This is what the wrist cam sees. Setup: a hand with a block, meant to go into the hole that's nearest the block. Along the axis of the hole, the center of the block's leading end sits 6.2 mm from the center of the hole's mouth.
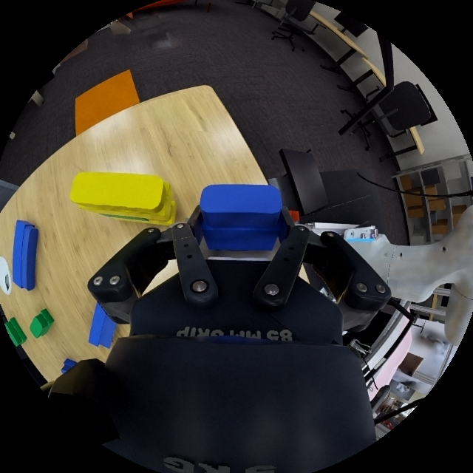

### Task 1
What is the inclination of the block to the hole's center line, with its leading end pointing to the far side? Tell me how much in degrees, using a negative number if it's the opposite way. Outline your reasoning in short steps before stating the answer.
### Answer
If it were straight, the block would be seen about 32° from end-on
It's seen about 29° from end-on
Its tail end leans 32 - 29 = 3° to the near side, so its leading end points to the far side
So: 3

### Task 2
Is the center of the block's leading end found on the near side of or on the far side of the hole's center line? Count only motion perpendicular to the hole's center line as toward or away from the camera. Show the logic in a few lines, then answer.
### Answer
Leading end at (240, 236), hole at (240, 236)
Gap along the axis ≈ 6.2 mm
Pushed straight in, it lands at (240, 239)
Its miss has a component of 2.9 px to the near side
Scale that way ≈ 0.81 px/mm
Offset = 2.9 / 0.81 = 3.6 mm
So: Near side

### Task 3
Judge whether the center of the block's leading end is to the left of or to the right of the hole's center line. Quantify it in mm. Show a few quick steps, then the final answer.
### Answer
Leading end at (240, 236), hole at (240, 236)
Gap along the axis ≈ 6.2 mm
Pushed straight in, it lands at (240, 239)
Its miss has a component of 0.1 px right
Scale that way ≈ 0.95 px/mm
Offset = 0.1 / 0.95 = 0.1 mm
So: 0.1 mm right

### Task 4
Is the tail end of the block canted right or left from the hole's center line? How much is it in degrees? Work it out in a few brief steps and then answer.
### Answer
Leading end at (240, 236)
50 mm back along its center line: (240, 204)
If it were straight, that would be at (241, 201)
The difference has a component of 0.6 px left
At about 1.3 px/mm, that's 0.6 / 1.3 = 0.5 mm
Its tail end leans asin(0.5 / 50) = 1° that way, so its leading end points right
So: 1° left

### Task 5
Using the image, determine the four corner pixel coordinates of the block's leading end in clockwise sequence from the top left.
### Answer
(211, 222), (270, 223), (272, 250), (208, 249)

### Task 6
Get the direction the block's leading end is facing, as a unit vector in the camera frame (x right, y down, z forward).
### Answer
[0.02, 0.48, 0.88]

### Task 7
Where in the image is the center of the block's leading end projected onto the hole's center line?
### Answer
(240, 233)
